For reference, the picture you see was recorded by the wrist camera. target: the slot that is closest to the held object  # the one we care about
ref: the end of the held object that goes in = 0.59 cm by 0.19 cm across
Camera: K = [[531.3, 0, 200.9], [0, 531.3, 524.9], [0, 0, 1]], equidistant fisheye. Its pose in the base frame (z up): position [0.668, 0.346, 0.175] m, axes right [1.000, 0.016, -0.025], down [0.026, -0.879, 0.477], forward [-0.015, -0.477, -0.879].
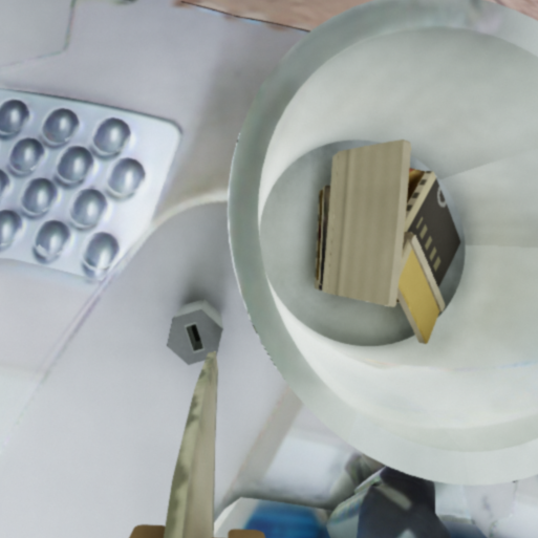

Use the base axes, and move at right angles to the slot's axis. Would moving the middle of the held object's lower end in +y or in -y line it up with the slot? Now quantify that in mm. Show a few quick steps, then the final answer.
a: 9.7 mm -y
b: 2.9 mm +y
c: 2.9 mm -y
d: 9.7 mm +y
Move right ≈ -4.5 mm, along [1.00, 0.02, 0.00]
Move down in the image ≈ -3.0 mm, along [0.02, -1.00, 0.00]
y: -4.5 × 0.02 + -3.0 × -1.0 = 2.9 mm
Answer: b
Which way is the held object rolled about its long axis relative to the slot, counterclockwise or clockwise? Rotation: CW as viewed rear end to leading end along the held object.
Clockwise
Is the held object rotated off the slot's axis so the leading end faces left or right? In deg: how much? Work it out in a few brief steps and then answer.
Leading end at (212, 354)
50 mm back along its center line: (203, 448)
If it were straight, that would be at (210, 410)
The difference has a component of 6.8 px left
At about 6.4 px/mm, that's 6.8 / 6.4 = 1.1 mm
Its rear end leans asin(1.1 / 50) = 1° that way, so its leading end points right
Answer: Right, 1°
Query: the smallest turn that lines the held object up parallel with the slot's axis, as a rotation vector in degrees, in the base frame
[-7, 1, 0]
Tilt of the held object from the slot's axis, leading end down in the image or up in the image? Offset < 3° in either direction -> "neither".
Up
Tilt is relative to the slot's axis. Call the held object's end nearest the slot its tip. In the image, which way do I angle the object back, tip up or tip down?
Tip down
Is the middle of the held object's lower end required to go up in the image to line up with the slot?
Yes
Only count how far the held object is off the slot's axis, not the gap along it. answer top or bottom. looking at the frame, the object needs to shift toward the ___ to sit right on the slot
top
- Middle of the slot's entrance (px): (194, 337)
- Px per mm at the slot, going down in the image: 3.8
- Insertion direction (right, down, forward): [0.03, -0.48, 0.88]
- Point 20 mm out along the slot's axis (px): (191, 350)
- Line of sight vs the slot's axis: 9°
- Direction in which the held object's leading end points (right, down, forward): [0.05, -0.59, 0.81]
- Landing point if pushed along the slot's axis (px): (212, 349)
